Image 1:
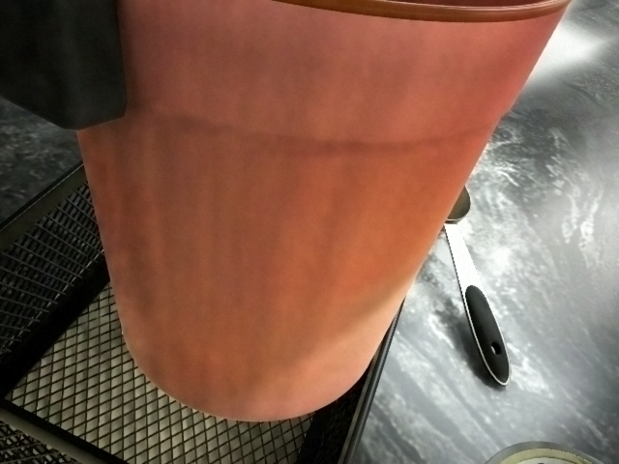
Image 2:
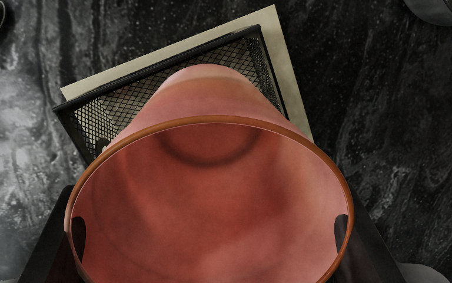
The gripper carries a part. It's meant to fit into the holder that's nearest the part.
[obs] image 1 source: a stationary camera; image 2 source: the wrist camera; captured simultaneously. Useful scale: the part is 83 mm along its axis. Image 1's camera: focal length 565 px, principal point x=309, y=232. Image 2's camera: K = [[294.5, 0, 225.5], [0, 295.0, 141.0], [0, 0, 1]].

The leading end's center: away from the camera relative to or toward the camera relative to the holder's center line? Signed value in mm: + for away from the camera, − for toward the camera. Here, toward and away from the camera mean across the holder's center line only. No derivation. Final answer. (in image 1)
-18.4
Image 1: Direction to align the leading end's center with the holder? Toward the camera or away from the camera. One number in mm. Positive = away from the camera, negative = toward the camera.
18.4
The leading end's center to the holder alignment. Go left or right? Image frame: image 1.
left
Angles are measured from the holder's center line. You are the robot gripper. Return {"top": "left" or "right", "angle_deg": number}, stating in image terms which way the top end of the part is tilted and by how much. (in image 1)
{"top": "left", "angle_deg": 7}
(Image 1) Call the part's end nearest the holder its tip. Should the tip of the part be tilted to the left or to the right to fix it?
The tip should be tilted to the left.
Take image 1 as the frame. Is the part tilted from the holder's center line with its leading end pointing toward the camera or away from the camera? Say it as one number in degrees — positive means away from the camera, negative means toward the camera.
-6
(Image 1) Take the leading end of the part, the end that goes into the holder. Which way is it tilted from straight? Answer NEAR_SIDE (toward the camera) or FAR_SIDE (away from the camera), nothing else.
NEAR_SIDE
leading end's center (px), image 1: x=252, y=318
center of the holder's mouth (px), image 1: x=216, y=261
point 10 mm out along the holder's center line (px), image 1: x=223, y=235
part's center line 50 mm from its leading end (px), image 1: x=280, y=124
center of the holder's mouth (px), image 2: x=193, y=152
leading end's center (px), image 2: x=208, y=118
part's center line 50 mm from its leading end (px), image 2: x=210, y=175
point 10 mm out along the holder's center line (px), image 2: x=193, y=159
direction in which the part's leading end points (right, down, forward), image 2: [-0.07, -0.48, 0.88]
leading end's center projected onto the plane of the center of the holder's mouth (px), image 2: x=207, y=116
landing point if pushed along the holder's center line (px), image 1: x=248, y=330
